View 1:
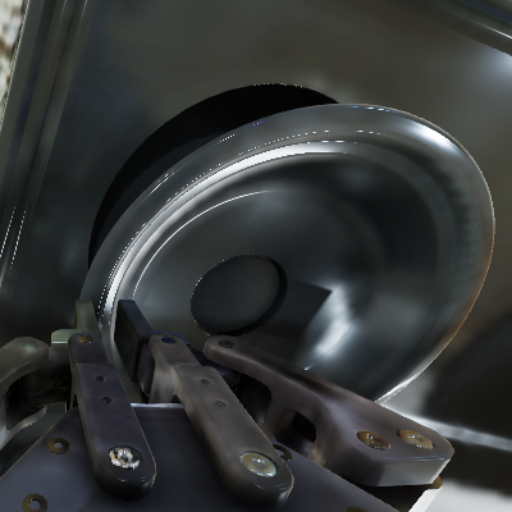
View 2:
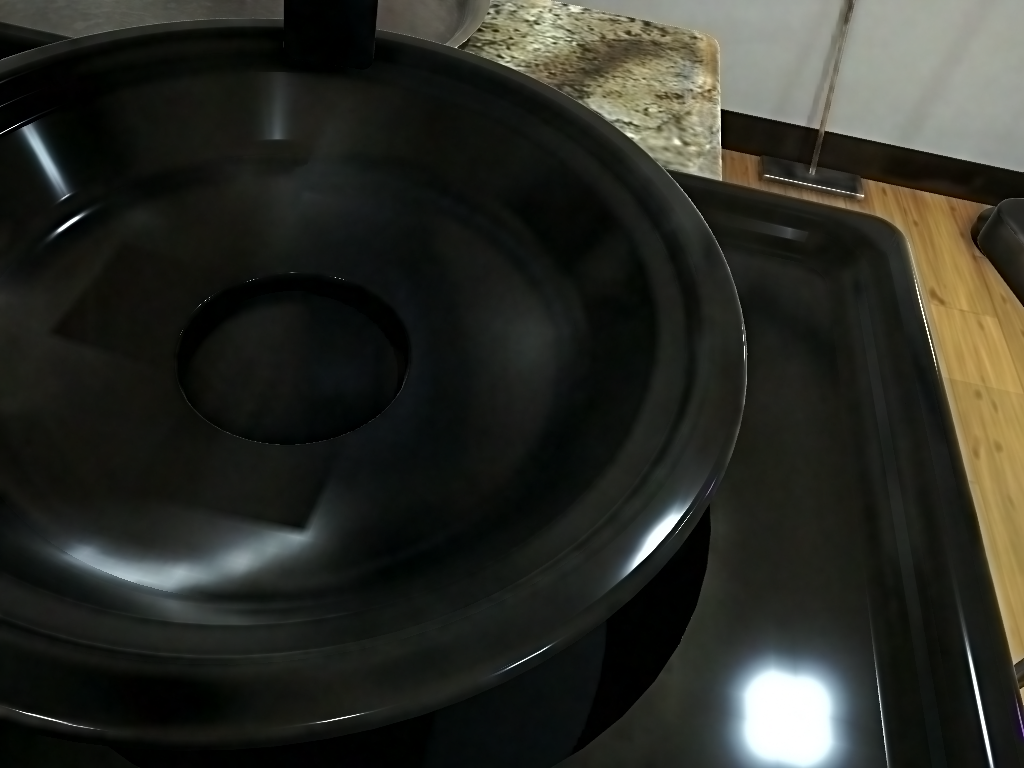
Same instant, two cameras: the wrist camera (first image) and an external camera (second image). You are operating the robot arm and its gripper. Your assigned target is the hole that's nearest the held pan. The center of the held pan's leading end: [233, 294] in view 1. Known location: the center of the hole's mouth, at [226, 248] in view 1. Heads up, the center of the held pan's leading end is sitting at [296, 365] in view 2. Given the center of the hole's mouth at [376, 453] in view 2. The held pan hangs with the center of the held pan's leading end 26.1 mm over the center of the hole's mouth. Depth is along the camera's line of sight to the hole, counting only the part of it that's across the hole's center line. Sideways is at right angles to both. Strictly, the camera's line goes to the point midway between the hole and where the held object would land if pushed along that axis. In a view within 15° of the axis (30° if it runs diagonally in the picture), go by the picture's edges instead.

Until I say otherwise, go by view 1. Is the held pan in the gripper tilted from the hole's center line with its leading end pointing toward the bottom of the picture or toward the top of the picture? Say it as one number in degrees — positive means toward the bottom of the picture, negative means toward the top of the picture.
1
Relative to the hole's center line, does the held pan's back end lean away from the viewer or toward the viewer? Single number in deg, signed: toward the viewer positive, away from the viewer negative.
-1
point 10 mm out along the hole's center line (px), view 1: [234, 254]
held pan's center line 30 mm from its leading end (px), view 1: [266, 320]
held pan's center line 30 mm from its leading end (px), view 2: [290, 261]
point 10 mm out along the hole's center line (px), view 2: [376, 426]
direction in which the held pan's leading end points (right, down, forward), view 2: [-0.15, 0.66, 0.73]
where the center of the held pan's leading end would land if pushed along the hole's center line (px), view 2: [302, 439]
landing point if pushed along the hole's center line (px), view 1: [212, 276]
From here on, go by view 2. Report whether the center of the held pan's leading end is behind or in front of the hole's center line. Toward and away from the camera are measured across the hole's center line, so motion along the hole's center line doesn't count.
behind
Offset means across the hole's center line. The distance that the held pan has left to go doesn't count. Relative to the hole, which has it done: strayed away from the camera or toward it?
away
